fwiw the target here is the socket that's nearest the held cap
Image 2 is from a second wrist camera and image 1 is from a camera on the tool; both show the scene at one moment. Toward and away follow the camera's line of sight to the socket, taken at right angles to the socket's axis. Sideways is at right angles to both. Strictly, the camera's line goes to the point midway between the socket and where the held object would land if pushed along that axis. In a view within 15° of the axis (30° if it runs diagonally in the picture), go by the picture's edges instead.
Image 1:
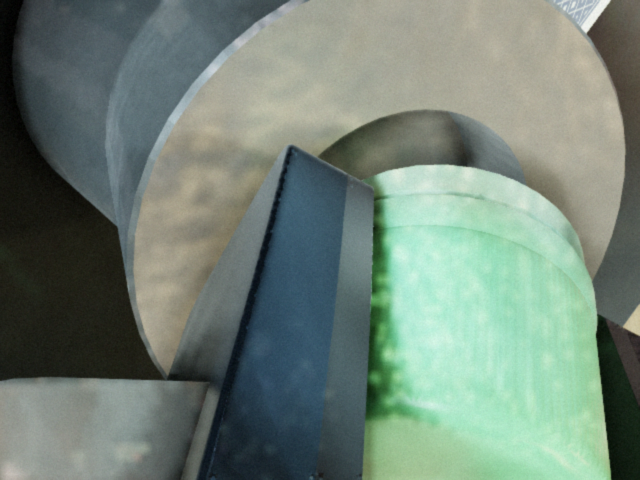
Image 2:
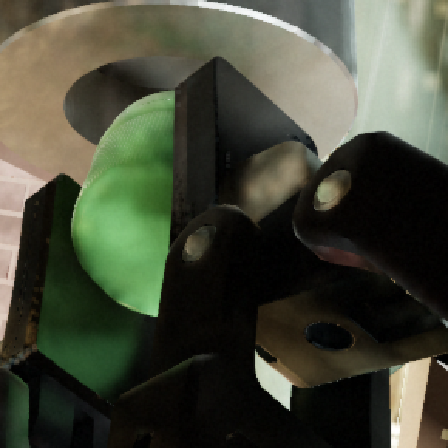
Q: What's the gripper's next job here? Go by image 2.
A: Tilt the held cap's tail end 8° right and 34° to the far side, pivoting on its leading end. Move the held cap 3.2 mm left. Then slide it straight in.
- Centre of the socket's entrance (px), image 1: (404, 250)
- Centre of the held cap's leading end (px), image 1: (440, 268)
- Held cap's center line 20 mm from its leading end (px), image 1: (423, 468)
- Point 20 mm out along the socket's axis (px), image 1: (508, 362)
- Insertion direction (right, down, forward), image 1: [-0.33, -0.45, 0.83]
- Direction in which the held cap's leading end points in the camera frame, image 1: [0.19, -0.70, 0.69]
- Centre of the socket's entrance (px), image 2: (165, 112)
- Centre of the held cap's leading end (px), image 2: (184, 166)
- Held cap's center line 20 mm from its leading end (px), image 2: (163, 234)
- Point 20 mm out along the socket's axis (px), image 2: (160, 231)
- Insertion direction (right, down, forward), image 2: [0.06, -0.88, 0.47]
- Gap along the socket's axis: 9.1 mm
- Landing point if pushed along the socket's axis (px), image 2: (186, 113)
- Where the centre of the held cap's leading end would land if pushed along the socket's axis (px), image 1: (399, 225)
